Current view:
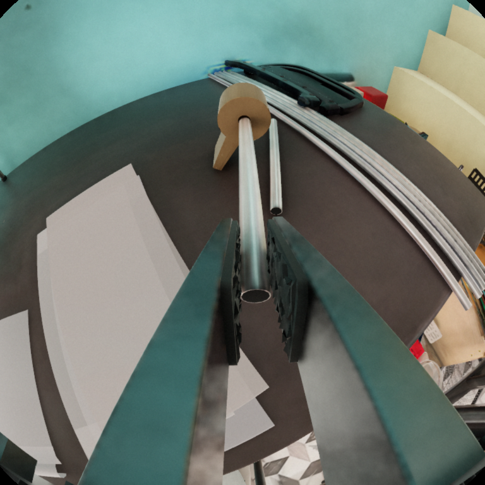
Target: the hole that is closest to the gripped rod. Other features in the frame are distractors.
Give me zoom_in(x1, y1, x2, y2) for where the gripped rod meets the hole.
zoom_in(210, 80, 310, 180)
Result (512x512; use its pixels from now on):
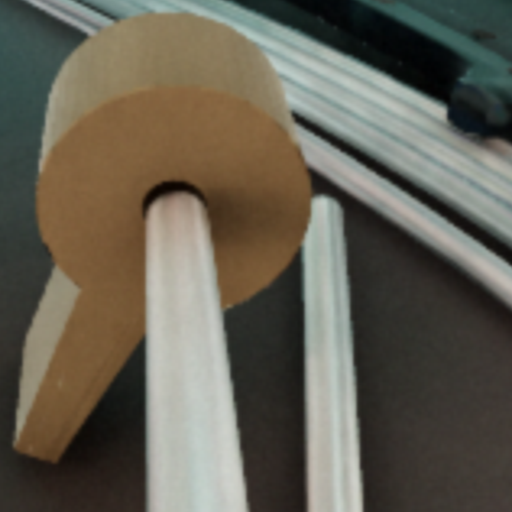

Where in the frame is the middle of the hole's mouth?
(174, 208)

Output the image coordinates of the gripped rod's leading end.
(177, 219)

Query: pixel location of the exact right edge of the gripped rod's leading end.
(208, 217)

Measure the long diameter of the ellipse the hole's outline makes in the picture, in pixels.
66

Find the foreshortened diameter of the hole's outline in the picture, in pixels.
55

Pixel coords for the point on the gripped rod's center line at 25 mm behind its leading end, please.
(180, 267)

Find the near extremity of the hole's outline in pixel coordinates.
(172, 179)

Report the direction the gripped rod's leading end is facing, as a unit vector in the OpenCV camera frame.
[-0.02, -0.76, 0.65]

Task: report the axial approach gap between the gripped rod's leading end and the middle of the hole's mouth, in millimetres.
4

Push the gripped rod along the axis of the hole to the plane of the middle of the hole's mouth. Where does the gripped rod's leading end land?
(176, 208)

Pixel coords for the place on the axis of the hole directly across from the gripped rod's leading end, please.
(175, 218)

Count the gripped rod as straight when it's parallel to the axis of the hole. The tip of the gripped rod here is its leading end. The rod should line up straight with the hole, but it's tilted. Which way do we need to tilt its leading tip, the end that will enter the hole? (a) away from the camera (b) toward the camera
b

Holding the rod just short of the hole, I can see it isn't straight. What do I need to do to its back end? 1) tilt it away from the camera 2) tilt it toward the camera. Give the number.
1

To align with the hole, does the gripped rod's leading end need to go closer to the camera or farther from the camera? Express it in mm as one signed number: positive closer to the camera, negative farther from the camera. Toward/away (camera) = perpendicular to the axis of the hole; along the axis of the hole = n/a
0

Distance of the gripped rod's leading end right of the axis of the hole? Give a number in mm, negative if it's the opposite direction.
0
